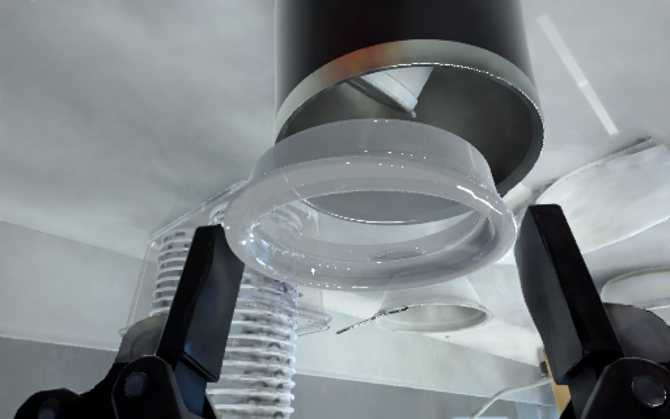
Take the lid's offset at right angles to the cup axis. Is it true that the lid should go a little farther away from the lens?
No
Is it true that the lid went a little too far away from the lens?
Yes
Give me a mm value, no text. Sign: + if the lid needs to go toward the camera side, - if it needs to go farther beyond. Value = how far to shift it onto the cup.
4
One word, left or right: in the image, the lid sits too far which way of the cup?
left
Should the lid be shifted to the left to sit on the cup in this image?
No
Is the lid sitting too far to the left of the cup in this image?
Yes
